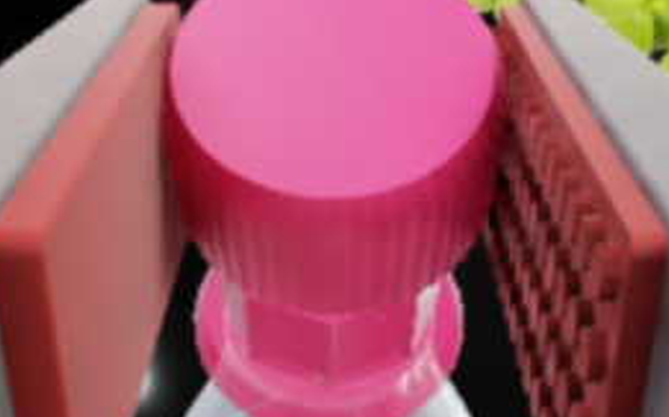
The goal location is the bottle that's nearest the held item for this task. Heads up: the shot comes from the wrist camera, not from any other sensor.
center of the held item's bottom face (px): (334, 178)
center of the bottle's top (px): (330, 227)
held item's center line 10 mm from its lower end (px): (333, 110)
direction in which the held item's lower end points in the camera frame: [0.00, 0.41, 0.91]
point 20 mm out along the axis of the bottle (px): (332, 83)
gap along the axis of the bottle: 10.2 mm
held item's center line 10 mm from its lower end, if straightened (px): (335, 100)
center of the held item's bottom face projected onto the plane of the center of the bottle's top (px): (333, 245)
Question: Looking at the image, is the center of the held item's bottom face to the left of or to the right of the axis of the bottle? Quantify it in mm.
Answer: 0.3 mm right
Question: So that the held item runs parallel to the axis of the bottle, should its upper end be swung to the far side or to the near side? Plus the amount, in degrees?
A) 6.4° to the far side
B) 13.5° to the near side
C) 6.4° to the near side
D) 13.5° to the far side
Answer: A
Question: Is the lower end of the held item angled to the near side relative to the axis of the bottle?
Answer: no
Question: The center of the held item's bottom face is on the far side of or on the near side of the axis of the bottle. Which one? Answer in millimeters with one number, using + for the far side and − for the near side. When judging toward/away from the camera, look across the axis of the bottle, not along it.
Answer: -2.4
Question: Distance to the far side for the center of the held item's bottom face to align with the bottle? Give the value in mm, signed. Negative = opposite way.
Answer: 2.4
